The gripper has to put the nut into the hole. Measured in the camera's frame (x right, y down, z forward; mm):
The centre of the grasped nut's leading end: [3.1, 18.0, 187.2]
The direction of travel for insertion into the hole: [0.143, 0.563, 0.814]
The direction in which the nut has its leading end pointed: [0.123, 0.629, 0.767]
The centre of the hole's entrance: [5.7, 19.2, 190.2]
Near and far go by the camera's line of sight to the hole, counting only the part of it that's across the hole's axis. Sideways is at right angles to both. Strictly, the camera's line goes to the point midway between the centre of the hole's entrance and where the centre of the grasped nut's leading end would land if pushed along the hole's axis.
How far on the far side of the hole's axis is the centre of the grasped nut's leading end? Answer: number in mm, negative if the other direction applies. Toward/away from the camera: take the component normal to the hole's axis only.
-0.2
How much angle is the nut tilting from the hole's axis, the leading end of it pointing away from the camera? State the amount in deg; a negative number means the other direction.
-4
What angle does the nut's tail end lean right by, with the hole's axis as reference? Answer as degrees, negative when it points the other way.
2
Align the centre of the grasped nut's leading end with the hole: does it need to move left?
no
